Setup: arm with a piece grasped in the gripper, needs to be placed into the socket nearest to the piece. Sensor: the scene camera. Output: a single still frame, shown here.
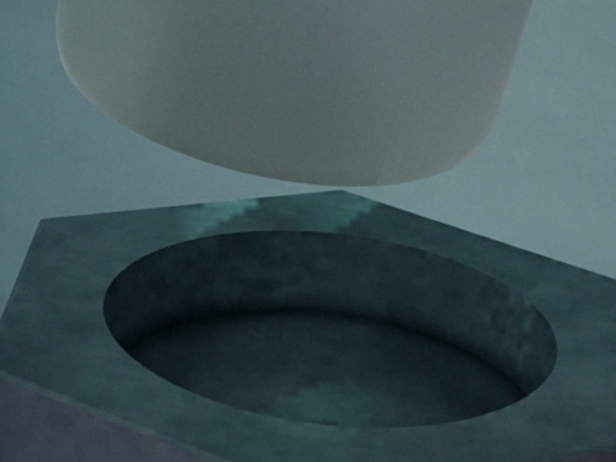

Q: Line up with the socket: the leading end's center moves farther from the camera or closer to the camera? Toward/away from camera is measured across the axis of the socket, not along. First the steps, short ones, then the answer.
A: Leading end at (275, 82), socket at (332, 320)
Gap along the axis ≈ 38.5 mm
Pushed straight in, it lands at (255, 287)
Its miss has a component of 24.7 px farther from the camera
Scale that way ≈ 2.34 px/mm
Offset = 24.7 / 2.34 = 10.6 mm
So: Closer
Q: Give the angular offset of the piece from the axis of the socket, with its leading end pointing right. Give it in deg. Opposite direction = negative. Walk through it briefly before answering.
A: Leading end at (275, 82)
10 mm back along its center line: (287, 29)
If it were straight, that would be at (281, 26)
The difference has a component of 5.9 px right
At about 5.95 px/mm, that's 5.9 / 5.95 = 1.0 mm
Its top leans asin(1.0 / 10) = 6° that way, so its leading end points left
So: -6
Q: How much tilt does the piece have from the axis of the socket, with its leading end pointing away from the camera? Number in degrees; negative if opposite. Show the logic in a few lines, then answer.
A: If it were straight, the piece would be seen about 71° from end-on
It's seen about 65° from end-on
Its top leans 71 - 65 = 6° closer to the camera, so its leading end points farther from the camera
So: 6
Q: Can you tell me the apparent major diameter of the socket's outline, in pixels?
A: 455
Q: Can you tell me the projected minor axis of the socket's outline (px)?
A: 191
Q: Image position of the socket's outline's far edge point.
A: (338, 233)
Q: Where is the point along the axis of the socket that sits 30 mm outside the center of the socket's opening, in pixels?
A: (350, 159)
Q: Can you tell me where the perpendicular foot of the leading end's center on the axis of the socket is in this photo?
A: (356, 111)
